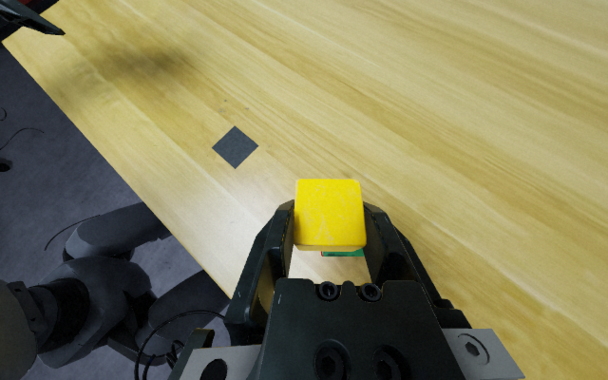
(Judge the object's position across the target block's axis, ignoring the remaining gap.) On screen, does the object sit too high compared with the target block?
Yes
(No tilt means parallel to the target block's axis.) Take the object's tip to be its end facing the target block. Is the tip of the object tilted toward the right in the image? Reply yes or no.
no
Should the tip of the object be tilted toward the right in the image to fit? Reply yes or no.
yes
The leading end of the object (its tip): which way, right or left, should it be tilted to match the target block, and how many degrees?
Right, 2°
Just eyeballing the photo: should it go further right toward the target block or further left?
It should go further right.
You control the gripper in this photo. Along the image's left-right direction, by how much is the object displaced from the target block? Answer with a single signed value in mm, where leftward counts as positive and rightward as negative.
+18.2 mm
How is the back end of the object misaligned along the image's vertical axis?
Tilted up
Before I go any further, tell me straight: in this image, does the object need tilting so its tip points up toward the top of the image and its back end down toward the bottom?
Yes
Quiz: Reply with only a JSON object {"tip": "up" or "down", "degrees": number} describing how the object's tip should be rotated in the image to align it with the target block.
{"tip": "up", "degrees": 8}
